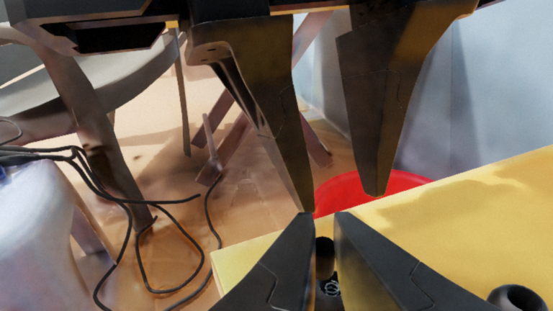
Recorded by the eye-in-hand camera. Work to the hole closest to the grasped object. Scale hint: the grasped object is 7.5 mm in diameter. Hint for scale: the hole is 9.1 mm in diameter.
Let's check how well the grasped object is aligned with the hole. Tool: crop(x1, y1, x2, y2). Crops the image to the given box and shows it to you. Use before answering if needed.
crop(280, 210, 380, 310)
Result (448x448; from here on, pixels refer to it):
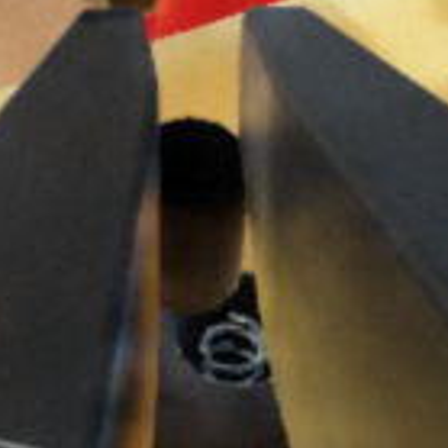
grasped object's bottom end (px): (185, 268)
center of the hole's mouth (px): (235, 328)
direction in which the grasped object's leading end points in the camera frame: [0.04, 0.76, 0.65]
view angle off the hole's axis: 39 degrees
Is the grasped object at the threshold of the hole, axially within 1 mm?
no
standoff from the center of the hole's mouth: 7.9 mm
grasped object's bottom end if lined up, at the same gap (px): (240, 254)
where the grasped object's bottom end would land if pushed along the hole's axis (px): (183, 342)
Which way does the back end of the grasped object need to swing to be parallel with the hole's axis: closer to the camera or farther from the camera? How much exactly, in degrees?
9 degrees farther
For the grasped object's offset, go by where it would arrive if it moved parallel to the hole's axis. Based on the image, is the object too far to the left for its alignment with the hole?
Yes
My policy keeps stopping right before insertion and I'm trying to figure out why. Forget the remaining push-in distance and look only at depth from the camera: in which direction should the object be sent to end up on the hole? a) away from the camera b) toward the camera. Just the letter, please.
a
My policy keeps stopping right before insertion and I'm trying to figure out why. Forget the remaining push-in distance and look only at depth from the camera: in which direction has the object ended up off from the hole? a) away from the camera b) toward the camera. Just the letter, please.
b
